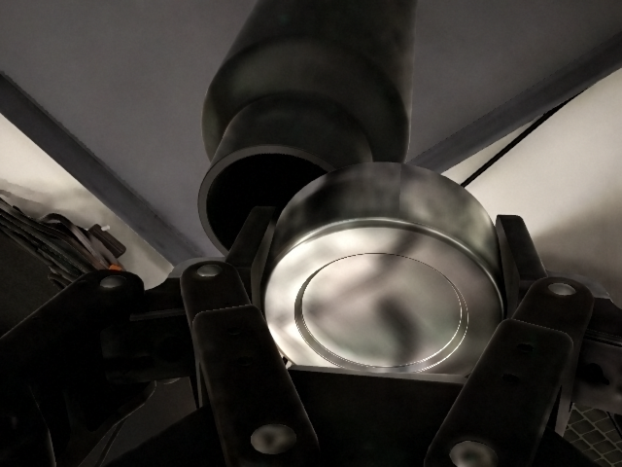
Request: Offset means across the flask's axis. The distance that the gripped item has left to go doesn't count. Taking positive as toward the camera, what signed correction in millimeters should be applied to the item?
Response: -10.7 mm
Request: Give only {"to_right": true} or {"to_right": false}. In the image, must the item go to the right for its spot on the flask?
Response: {"to_right": false}
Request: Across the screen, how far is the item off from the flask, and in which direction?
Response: 29.4 mm to the right
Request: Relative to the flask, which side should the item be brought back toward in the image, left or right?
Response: Left
